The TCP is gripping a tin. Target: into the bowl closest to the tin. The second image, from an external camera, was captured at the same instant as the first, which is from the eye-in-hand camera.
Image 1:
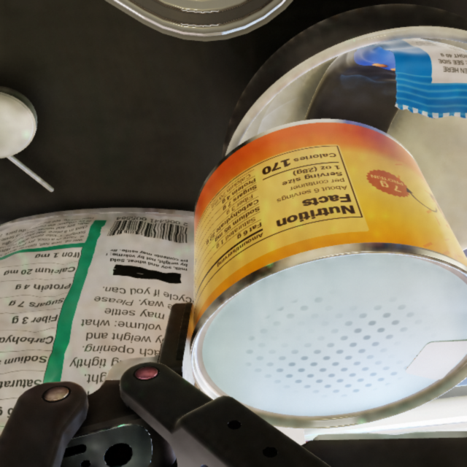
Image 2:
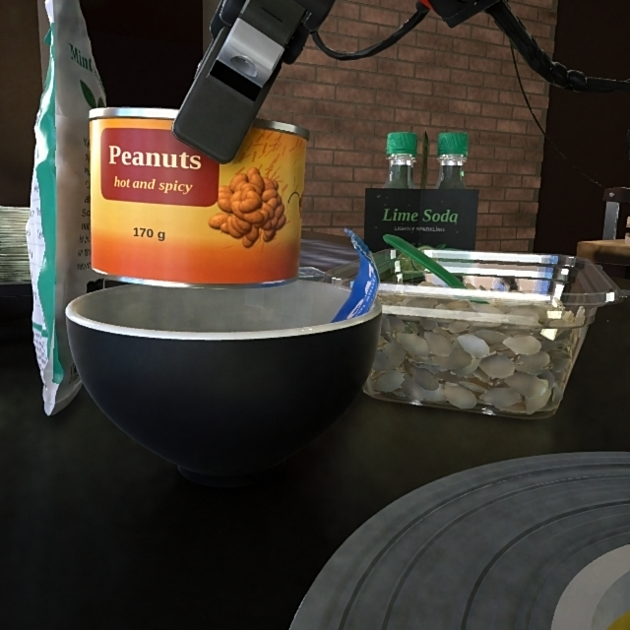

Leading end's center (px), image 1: [308, 218]
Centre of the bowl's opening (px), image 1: [380, 184]
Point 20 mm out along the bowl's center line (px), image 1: [394, 223]
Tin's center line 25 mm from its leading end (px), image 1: [320, 268]
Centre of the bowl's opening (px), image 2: [229, 298]
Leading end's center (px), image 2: [198, 272]
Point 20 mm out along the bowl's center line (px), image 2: [228, 246]
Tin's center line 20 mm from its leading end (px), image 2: [199, 224]
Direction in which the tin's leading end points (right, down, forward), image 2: [-0.07, 0.98, 0.20]
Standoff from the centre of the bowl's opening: 6.7 mm
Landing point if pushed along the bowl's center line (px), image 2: [198, 288]
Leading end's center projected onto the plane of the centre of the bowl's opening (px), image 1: [305, 206]
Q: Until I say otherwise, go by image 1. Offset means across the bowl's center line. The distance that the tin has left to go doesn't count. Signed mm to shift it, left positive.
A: -28.1 mm
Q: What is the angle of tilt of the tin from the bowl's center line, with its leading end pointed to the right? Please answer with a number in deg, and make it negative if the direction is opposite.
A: -2
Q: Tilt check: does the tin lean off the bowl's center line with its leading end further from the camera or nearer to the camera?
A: Further
